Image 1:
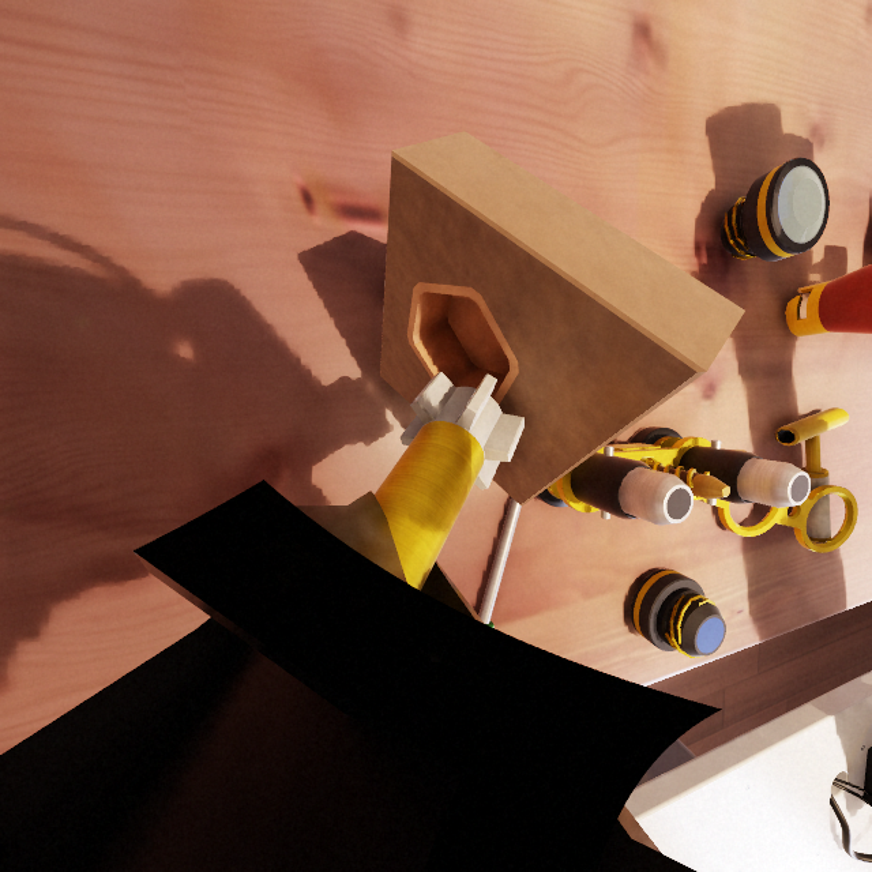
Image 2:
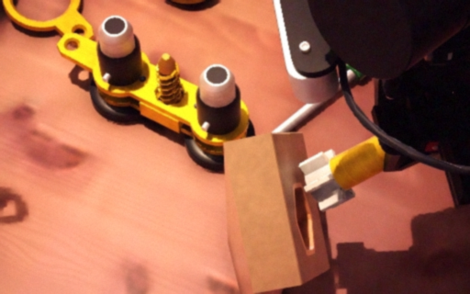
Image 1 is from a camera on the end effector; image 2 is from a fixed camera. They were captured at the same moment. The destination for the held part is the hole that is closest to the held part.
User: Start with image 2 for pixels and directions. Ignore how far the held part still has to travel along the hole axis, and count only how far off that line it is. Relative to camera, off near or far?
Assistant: Far

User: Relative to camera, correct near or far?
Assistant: Near

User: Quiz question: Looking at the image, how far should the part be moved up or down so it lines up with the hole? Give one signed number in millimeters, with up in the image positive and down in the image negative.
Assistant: -16.7 mm

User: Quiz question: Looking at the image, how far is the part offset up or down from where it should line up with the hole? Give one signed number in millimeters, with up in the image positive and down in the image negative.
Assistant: +16.7 mm

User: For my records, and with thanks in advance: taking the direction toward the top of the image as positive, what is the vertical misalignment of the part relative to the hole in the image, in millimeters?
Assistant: +16.7 mm

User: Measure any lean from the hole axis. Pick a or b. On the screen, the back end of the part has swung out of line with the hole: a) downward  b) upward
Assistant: b

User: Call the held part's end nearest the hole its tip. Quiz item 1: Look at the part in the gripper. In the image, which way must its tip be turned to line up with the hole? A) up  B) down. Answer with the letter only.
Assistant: A

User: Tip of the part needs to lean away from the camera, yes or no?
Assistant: No

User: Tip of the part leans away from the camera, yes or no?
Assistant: Yes
